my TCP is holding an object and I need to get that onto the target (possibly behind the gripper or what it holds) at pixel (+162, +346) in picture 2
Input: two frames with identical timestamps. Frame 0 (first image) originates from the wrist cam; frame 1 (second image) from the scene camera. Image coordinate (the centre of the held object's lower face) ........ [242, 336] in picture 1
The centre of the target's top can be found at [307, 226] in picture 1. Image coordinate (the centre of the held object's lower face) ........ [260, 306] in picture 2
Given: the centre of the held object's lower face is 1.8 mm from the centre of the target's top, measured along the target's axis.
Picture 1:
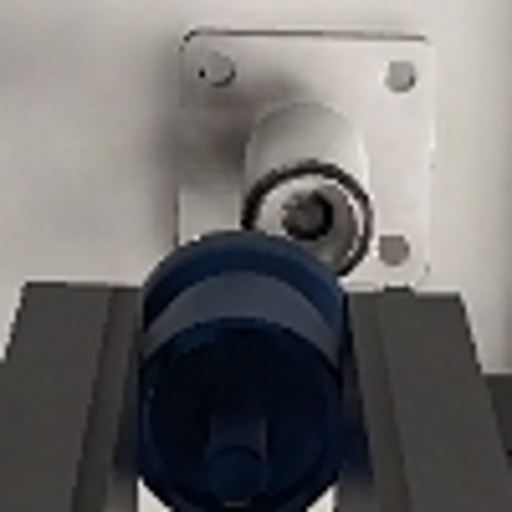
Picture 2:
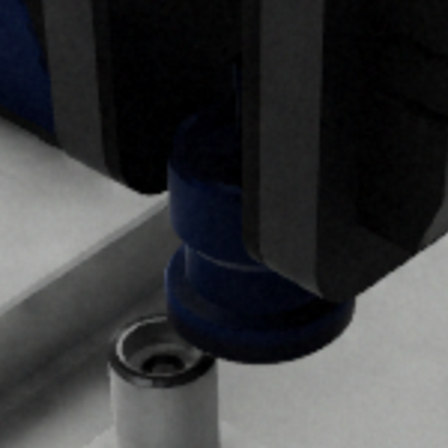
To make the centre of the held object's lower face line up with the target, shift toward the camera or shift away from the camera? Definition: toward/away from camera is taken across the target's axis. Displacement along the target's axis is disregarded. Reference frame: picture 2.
toward
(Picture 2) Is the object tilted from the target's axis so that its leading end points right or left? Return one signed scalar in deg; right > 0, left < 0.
-1
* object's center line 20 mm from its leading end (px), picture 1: [236, 463]
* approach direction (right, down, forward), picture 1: [0.00, -0.22, 0.98]
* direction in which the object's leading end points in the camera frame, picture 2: [0.03, 0.69, 0.72]
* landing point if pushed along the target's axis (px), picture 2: [260, 325]
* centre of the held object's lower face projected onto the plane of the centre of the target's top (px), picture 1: [242, 326]
